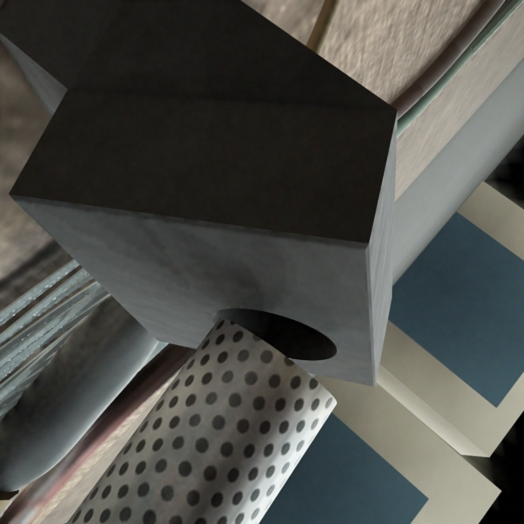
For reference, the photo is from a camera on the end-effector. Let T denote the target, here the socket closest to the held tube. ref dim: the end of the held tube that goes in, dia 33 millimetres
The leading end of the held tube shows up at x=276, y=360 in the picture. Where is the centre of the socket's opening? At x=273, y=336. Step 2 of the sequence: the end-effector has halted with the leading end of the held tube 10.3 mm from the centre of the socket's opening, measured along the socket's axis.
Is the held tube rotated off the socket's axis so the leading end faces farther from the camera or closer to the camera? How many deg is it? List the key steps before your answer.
If it were straight, the held tube would be seen about 75° from end-on
It's seen about 83° from end-on
Its rear end leans 83 - 75 = 8° farther from the camera, so its leading end points closer to the camera
Final answer: 8° closer

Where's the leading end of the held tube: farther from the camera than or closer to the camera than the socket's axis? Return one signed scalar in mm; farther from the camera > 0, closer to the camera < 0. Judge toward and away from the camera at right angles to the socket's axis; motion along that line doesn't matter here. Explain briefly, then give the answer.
Leading end at x=276, y=360, socket at x=273, y=336
Gap along the axis ≈ 10.3 mm
Pushed straight in, it lands at x=287, y=320
Its miss has a component of 19.2 px closer to the camera
Scale that way ≈ 1.27 px/mm
Offset = 19.2 / 1.27 = 15.1 mm
Final answer: -15.1

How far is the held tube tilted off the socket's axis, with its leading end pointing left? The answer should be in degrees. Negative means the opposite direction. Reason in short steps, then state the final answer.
Leading end at x=276, y=360
30 mm back along its center line: x=197, y=474
If it were straight, that would be at x=239, y=497
The difference has a component of 48.1 px left
At about 4.71 px/mm, that's 48.1 / 4.71 = 10.2 mm
Its rear end leans asin(10.2 / 30) = 20° that way, so its leading end points right
Final answer: -20

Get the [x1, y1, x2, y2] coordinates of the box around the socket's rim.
[212, 308, 336, 360]

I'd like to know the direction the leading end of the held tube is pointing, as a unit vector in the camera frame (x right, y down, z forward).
[0.58, -0.77, 0.25]

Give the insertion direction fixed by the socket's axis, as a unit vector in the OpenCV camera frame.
[0.27, -0.87, 0.42]
